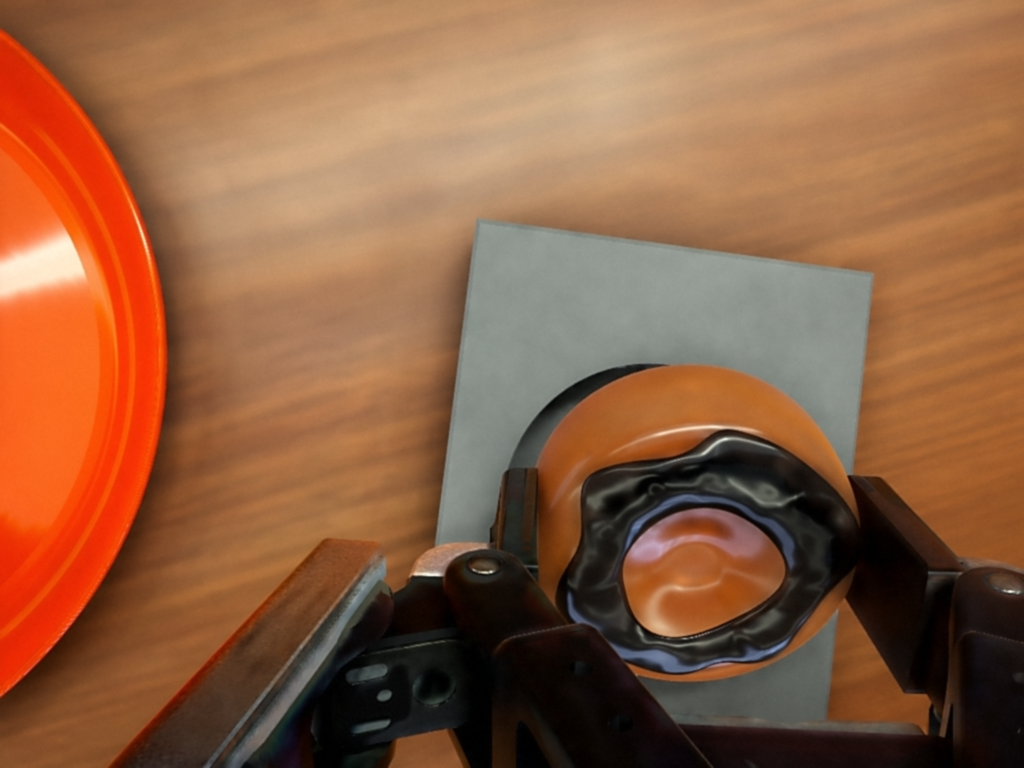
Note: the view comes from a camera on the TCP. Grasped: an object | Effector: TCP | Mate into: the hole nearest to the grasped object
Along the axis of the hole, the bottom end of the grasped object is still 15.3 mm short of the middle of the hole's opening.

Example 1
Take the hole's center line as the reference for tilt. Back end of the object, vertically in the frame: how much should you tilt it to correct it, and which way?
28°, up
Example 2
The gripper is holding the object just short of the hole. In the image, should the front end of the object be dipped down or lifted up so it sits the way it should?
down
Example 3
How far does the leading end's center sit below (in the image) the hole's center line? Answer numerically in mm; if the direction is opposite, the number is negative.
-5.8
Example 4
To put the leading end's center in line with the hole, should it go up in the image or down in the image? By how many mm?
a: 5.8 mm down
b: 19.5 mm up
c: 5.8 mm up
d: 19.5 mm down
a
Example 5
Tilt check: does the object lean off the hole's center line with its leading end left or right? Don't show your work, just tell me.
right
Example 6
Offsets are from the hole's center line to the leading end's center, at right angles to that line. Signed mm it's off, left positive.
-2.3 mm
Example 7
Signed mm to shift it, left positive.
2.3 mm
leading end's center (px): x=678, y=491
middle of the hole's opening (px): x=650, y=512
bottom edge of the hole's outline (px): x=651, y=663
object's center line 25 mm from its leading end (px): x=697, y=571
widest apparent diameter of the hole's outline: 299 px
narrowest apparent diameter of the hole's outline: 292 px
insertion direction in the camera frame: [-0.07, 0.04, 1.00]
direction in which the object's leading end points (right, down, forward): [0.04, -0.44, 0.90]
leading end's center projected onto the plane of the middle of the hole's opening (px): x=660, y=485
